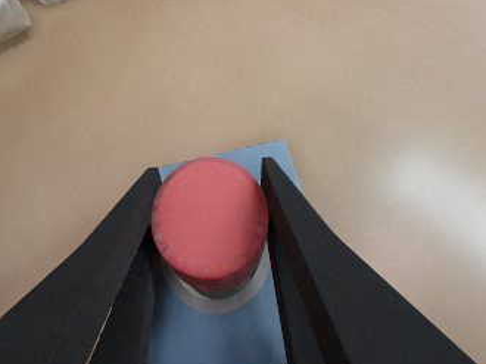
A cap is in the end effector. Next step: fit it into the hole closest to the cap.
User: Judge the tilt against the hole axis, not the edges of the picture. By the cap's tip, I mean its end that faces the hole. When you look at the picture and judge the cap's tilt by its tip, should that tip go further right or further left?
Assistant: The tip should go further right.
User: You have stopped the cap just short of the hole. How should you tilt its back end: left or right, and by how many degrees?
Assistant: Left, 9°
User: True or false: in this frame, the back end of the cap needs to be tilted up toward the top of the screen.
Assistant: False
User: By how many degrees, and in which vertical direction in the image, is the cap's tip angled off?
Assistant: 4° down
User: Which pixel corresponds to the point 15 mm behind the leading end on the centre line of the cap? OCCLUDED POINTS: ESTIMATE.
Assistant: (209, 211)
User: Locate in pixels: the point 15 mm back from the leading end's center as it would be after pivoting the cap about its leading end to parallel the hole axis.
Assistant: (200, 216)
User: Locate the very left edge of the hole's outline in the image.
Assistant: (168, 242)
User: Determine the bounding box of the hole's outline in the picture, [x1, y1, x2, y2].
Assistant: [168, 192, 262, 299]
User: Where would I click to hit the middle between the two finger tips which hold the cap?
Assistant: (210, 176)
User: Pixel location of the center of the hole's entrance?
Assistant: (213, 240)
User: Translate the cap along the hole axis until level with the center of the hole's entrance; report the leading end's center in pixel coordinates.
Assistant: (222, 237)
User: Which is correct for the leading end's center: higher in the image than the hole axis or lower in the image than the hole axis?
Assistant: Higher
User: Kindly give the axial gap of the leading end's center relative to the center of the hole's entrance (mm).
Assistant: 15.7 mm
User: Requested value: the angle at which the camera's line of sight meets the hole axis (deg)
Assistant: 15°
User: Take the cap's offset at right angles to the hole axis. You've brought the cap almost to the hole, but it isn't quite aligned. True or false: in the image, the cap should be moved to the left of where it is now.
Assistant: True
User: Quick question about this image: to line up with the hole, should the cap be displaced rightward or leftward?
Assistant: It should be displaced leftward.
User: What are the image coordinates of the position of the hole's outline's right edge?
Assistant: (262, 238)
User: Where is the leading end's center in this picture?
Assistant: (213, 228)
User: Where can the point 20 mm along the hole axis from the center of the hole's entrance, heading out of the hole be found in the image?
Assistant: (199, 228)
